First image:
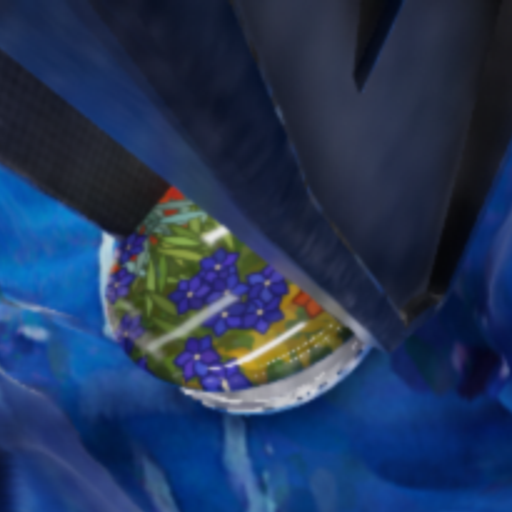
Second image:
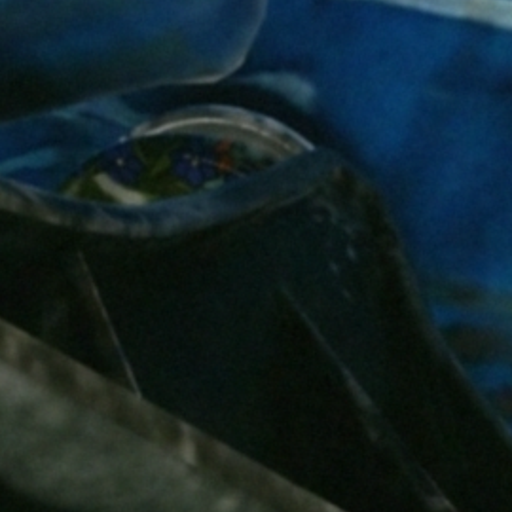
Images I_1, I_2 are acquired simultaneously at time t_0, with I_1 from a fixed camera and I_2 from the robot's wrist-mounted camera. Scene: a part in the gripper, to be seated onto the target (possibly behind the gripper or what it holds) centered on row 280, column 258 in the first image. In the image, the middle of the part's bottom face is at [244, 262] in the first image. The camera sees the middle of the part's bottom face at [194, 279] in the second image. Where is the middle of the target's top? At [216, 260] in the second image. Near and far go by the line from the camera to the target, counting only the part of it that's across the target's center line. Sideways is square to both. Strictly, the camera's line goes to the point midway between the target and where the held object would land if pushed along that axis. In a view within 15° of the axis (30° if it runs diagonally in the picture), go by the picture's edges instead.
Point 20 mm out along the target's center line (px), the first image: [193, 213]
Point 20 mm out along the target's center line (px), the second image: [152, 312]
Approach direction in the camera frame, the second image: [0.46, -0.31, 0.83]
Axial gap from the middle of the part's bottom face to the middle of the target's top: 0.0065 m
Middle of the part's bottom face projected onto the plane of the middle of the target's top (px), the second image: [213, 263]
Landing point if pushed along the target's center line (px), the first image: [262, 281]

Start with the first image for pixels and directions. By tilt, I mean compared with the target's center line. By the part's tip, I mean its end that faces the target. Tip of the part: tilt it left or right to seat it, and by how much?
Right by 14°

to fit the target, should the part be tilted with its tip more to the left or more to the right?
right

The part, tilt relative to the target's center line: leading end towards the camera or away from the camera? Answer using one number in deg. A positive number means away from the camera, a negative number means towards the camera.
-5

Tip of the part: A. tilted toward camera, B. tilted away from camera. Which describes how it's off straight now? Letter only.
A

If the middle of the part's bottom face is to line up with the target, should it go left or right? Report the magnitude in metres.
Left, 0.0004 m
